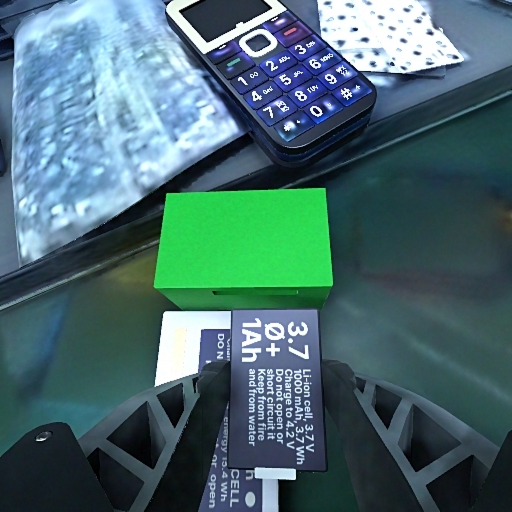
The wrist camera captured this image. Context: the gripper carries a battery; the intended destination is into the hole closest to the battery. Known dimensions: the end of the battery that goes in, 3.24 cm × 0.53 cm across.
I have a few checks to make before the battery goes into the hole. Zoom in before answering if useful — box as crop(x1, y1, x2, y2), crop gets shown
crop(90, 202, 400, 512)
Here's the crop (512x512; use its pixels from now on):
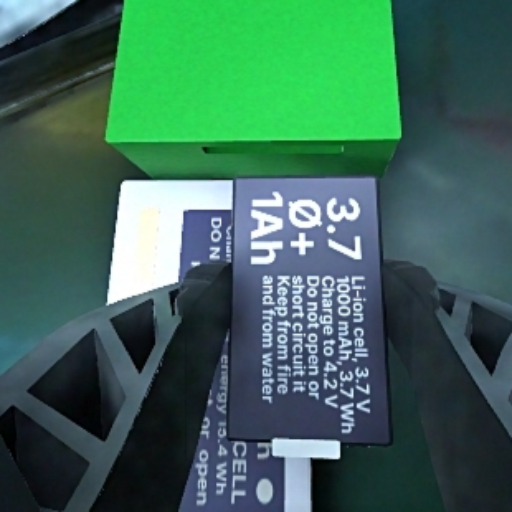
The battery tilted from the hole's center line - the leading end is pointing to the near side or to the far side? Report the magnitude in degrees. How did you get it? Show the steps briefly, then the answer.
If it were straight, the battery would be seen about 77° from end-on
It's seen about 81° from end-on
Its tail end leans 81 - 77 = 4° to the far side, so its leading end points to the near side
Answer: Near side, 4°
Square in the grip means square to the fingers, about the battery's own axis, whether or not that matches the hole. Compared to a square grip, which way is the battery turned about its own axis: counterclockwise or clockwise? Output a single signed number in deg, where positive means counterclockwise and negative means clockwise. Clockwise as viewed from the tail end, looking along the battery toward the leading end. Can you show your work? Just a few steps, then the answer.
Across its leading end, its midline runs from [233, 176] to [378, 175]
Square in the fingers, that would run from [233, 176] to [377, 175]
So it's rolled about 2° counterclockwise
Answer: 2
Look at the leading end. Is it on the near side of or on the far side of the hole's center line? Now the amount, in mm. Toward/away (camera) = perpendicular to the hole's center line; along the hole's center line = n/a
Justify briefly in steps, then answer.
Leading end at [305, 176], hole at [272, 149]
Gap along the axis ≈ 7.4 mm
Pushed straight in, it lands at [304, 144]
Its miss has a component of 5.7 px to the near side
Scale that way ≈ 1.22 px/mm
Offset = 5.7 / 1.22 = 4.7 mm
Answer: Near side, 4.7 mm
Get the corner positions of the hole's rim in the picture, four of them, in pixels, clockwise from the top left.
[200, 146], [343, 145], [342, 152], [205, 154]
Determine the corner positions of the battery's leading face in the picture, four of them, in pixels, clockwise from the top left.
[232, 175], [379, 173], [377, 177], [235, 178]
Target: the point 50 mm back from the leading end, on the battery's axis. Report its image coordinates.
[308, 431]
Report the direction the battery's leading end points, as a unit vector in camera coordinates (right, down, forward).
[0.00, -0.95, 0.31]
